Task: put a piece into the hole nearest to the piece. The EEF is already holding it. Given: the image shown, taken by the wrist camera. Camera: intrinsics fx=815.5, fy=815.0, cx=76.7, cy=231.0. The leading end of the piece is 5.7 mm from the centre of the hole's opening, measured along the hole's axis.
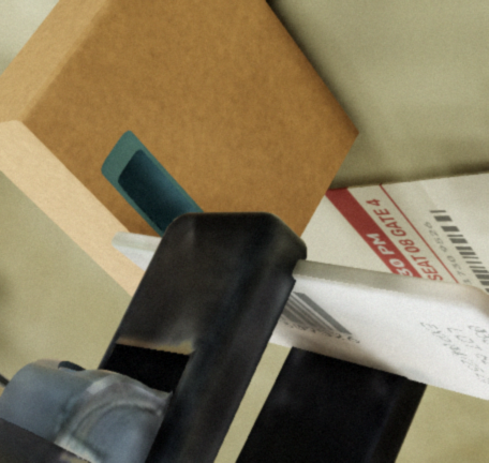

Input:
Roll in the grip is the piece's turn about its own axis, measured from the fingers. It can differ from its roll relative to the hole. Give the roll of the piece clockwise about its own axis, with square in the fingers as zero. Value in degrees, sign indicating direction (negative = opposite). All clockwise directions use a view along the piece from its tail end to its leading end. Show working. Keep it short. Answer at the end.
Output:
Across its leading end, its midline runs from [163, 287] to [170, 274]
Square in the fingers, that would run from [163, 287] to [170, 275]
So it's rolled about 1° counterclockwise
Final answer: -1

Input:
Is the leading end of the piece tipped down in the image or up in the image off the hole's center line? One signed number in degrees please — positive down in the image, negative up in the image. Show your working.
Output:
Leading end at [166, 281]
50 mm back along its center line: [412, 336]
If it were straight, that would be at [422, 312]
The difference has a component of 24.1 px down in the image
At about 7.92 px/mm, that's 24.1 / 7.92 = 3.0 mm
Its tail end leans asin(3.0 / 50) = 3° that way, so its leading end points up in the image
Final answer: -3

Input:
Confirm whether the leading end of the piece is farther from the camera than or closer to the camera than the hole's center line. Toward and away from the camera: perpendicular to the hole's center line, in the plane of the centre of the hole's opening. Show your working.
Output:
Leading end at [166, 281], hole at [185, 227]
Gap along the axis ≈ 5.7 mm
Pushed straight in, it lands at [146, 278]
Its miss has a component of 34.7 px closer to the camera
Scale that way ≈ 4.12 px/mm
Offset = 34.7 / 4.12 = 8.4 mm
Final answer: Closer

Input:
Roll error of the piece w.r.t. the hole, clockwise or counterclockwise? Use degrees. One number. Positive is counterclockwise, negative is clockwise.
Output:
+6

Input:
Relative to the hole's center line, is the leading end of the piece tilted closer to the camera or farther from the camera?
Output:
Farther

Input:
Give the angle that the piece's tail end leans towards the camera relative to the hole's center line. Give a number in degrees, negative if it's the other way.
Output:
+2
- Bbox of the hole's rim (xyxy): [115, 146, 248, 300]
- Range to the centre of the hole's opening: 15.6 cm
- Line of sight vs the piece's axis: 39 deg
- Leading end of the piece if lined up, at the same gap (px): [206, 227]
